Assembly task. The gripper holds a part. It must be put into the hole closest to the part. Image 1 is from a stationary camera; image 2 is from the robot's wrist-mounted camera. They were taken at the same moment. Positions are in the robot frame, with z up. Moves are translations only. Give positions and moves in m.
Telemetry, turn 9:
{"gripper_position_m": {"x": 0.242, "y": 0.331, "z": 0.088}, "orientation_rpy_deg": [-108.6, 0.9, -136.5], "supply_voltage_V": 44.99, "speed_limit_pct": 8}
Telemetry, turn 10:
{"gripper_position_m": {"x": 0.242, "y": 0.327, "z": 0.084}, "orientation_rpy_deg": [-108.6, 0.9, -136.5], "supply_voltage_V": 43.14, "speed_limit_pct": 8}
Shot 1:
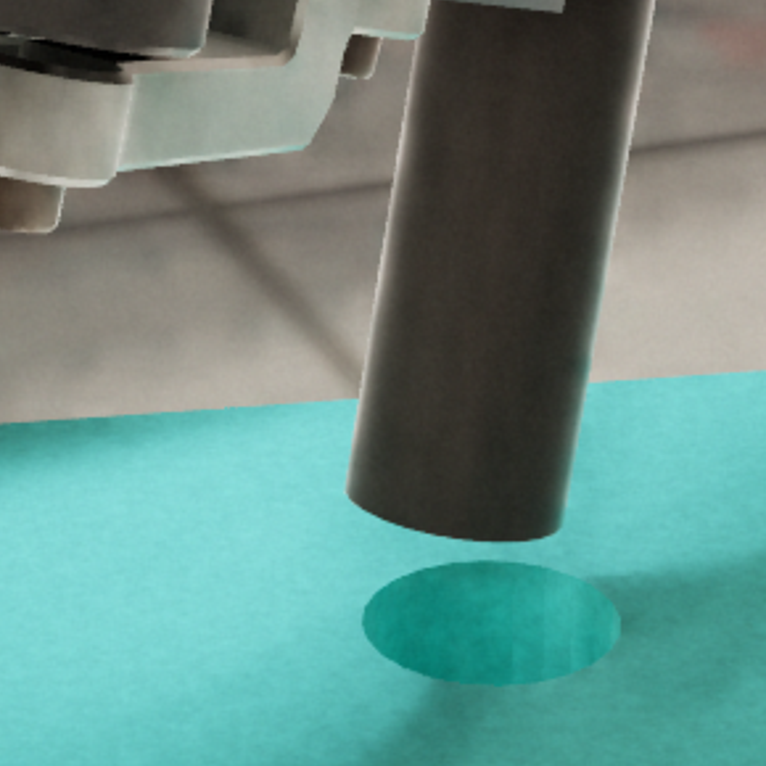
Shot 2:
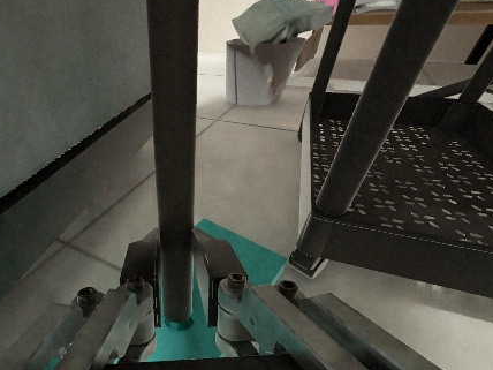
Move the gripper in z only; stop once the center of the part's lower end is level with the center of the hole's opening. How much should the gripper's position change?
{"x": 0.000, "y": 0.000, "z": -0.012}
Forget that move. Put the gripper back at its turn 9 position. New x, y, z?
{"x": 0.242, "y": 0.331, "z": 0.088}
